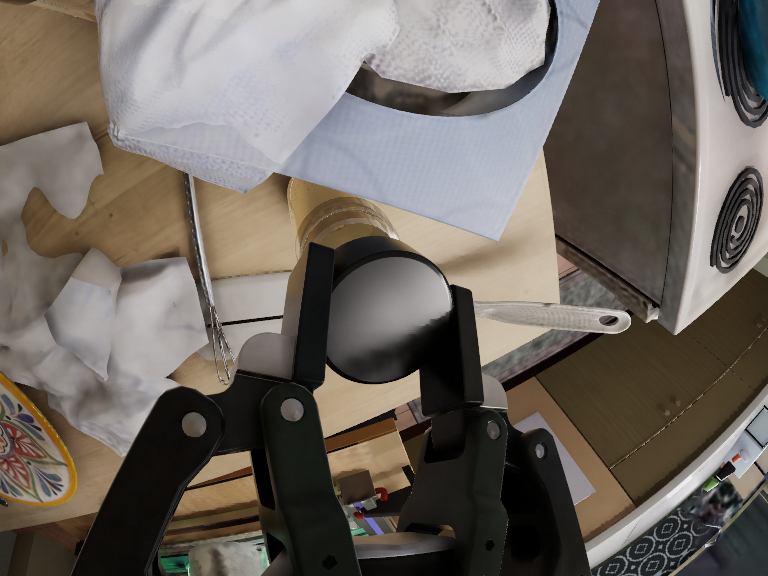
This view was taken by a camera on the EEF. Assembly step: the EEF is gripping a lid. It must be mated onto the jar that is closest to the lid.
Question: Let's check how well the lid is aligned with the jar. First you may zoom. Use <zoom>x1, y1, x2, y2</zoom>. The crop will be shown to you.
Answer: <zoom>260, 180, 510, 430</zoom>
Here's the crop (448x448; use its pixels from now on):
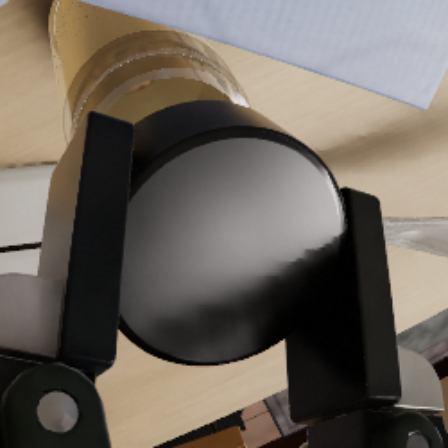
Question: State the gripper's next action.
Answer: Swing the lid's rear end 7° to the left and 6° away from the viewer, pivoting on its leading end. Move the lid 1.7 mm toward the viewer. Then slide it straight on.
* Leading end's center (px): (198, 217)
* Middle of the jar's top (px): (170, 155)
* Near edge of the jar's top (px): (134, 76)
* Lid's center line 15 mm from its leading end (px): (228, 254)
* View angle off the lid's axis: 29°
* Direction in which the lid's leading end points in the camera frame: [-0.34, -0.35, 0.87]
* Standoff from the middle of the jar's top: 21.4 mm
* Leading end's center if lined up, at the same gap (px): (195, 209)
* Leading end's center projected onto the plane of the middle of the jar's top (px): (173, 162)
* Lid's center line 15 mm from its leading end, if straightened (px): (221, 267)
